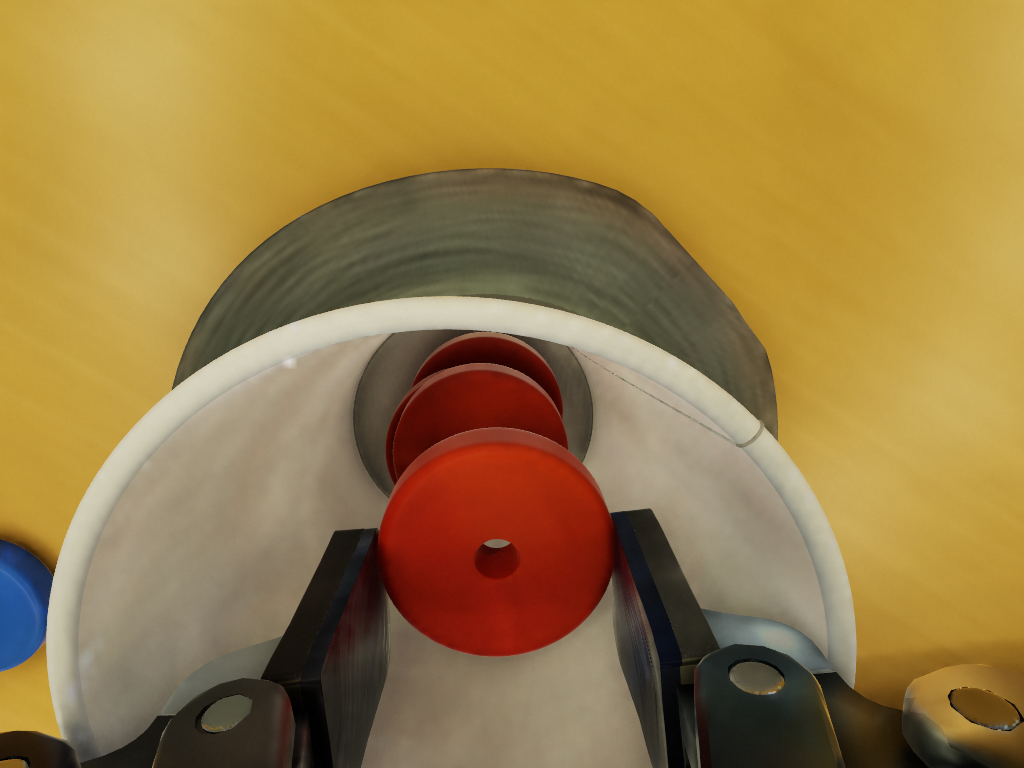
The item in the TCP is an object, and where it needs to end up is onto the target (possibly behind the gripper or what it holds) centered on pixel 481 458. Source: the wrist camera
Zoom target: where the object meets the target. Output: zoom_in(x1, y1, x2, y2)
zoom_in(330, 380, 710, 760)
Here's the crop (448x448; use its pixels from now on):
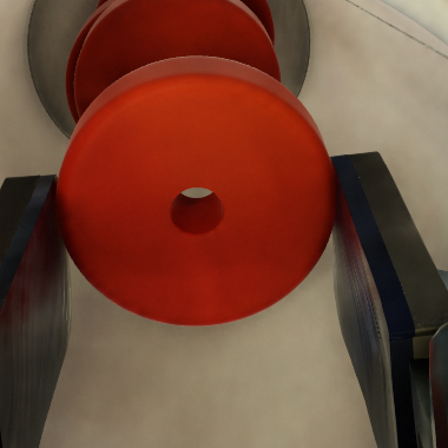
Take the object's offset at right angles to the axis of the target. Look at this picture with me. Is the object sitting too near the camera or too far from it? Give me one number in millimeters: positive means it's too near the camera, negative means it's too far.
-1.1 mm
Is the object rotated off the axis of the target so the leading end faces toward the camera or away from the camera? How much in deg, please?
Toward, 1 degree
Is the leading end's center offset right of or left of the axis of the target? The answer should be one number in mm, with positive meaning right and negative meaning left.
+2.7
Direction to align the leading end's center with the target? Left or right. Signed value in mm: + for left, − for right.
+2.7
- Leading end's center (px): [196, 175]
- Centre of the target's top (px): [178, 92]
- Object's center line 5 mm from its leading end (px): [196, 193]
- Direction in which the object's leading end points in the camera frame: [-0.03, -0.28, 0.96]
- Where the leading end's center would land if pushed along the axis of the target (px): [193, 98]
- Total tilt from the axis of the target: 1 degree
